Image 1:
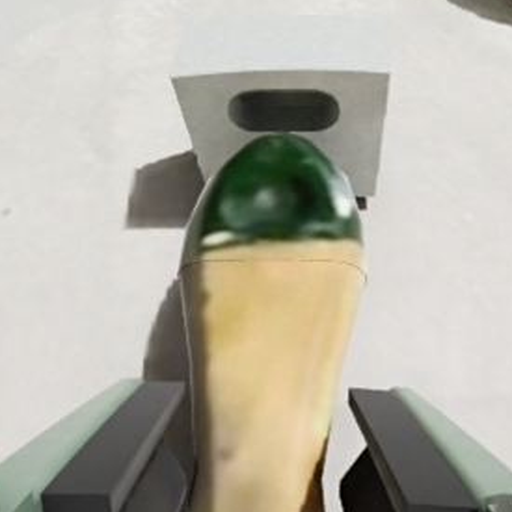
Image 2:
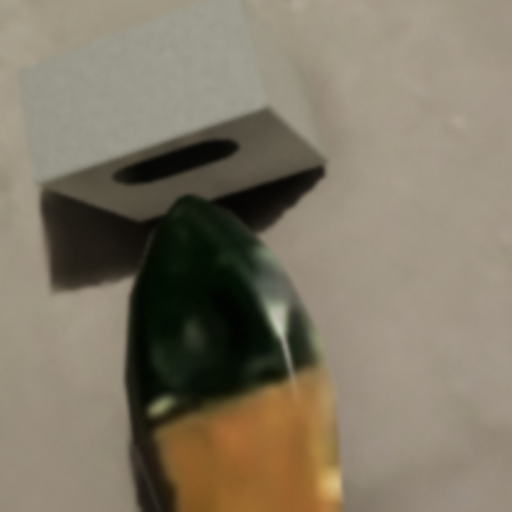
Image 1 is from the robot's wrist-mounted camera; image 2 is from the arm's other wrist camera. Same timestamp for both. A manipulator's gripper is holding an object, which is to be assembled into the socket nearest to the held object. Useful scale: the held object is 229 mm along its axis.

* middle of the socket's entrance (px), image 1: (283, 111)
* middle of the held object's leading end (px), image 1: (282, 136)
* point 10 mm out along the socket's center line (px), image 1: (281, 138)
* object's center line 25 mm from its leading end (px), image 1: (276, 215)
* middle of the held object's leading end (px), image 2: (187, 197)
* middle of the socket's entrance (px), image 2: (175, 162)
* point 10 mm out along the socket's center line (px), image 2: (186, 212)
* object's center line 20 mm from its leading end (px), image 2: (208, 301)
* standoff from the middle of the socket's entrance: 6.6 mm
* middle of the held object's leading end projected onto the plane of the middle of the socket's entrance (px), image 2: (180, 165)
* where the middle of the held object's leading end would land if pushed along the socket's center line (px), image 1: (283, 118)
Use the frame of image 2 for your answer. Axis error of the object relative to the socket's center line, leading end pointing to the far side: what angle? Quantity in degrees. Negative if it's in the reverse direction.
1
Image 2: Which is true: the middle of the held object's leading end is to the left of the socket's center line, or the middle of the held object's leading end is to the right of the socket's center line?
right
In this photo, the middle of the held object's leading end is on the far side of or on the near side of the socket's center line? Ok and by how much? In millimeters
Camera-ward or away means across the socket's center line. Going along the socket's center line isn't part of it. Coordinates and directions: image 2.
2.6 mm to the far side
